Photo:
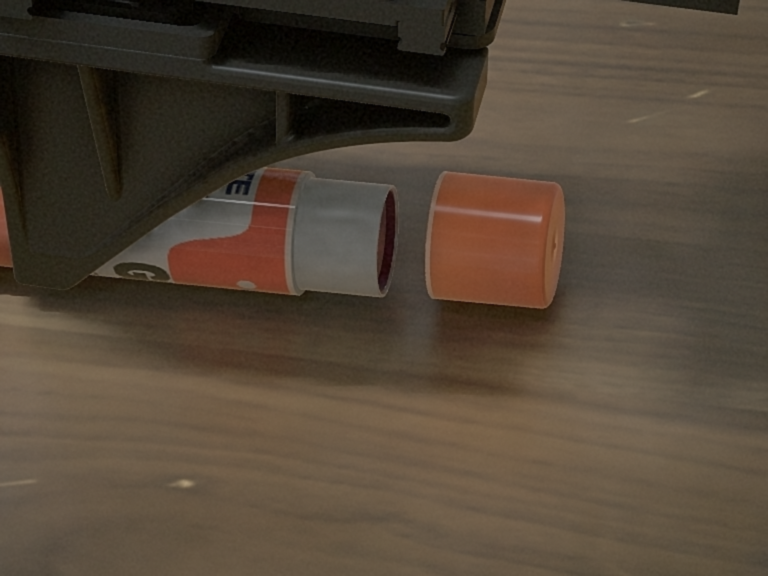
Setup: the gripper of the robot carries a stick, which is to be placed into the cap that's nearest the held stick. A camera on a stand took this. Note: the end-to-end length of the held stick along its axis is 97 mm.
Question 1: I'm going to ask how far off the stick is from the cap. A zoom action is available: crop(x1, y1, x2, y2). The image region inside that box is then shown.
crop(90, 50, 530, 490)
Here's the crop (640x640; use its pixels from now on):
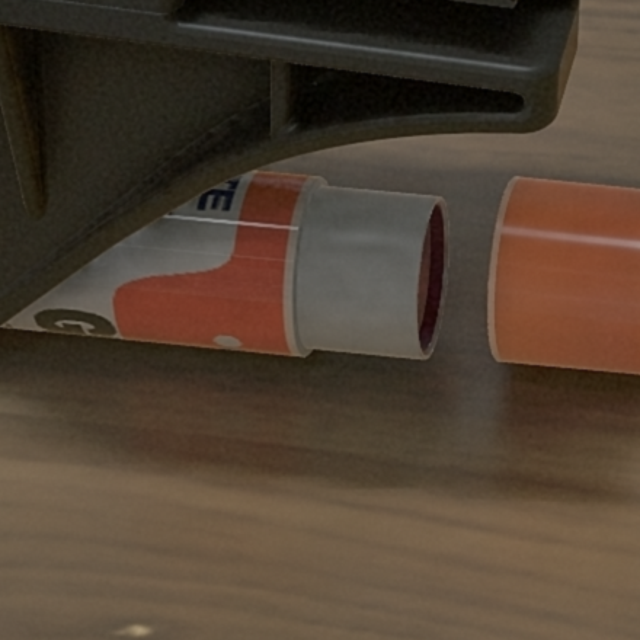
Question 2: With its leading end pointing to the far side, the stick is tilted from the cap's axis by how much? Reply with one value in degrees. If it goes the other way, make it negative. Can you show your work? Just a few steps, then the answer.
Leading end at (433, 278)
30 mm back along its center line: (234, 259)
If it were straight, that would be at (235, 259)
The difference has a component of 1.2 px to the near side
At about 1.68 px/mm, that's 1.2 / 1.68 = 0.7 mm
Its rear end leans asin(0.7 / 30) = 1° that way, so its leading end points to the far side
So: 1
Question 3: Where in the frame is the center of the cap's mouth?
(506, 268)
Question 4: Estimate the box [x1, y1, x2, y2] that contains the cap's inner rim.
[488, 183, 524, 353]
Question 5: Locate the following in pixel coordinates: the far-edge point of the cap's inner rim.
(522, 270)
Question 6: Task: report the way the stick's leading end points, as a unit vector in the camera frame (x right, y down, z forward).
[0.98, 0.10, -0.18]
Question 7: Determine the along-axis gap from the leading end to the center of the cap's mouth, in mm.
9.9
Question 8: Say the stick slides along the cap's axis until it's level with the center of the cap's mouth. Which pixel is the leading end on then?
(499, 284)
